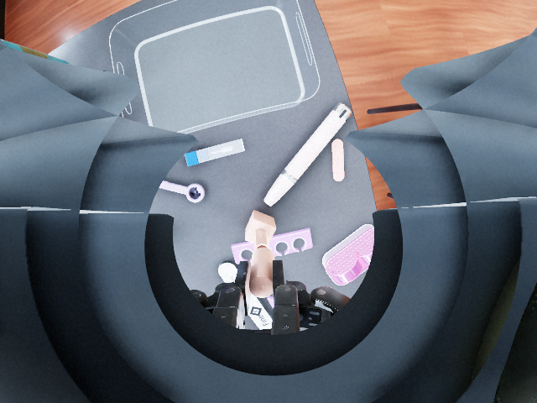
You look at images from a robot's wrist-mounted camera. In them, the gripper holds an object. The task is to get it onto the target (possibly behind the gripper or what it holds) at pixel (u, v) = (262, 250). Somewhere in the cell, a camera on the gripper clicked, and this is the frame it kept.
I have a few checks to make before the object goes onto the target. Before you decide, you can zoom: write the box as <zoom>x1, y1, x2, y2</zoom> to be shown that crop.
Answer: <zoom>220, 200, 320, 300</zoom>
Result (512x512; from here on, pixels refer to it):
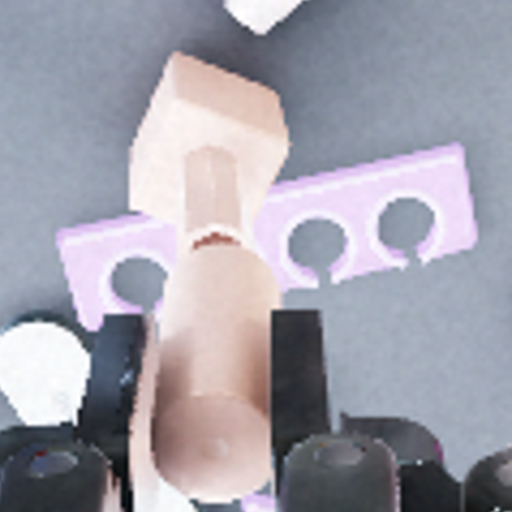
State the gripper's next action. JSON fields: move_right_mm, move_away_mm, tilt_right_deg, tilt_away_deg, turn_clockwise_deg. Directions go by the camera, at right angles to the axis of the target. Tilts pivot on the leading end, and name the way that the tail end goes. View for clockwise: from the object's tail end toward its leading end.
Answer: {"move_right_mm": -0.4, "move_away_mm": 4.3, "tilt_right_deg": 4, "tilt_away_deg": 0, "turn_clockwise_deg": 0}
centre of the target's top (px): [216, 259]
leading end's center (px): [222, 296]
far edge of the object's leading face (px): [227, 348]
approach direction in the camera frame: [-0.06, -0.22, 0.97]
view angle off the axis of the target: 23°
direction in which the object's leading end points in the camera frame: [0.01, -0.22, 0.97]
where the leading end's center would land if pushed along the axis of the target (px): [216, 236]
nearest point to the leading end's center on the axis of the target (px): [222, 321]
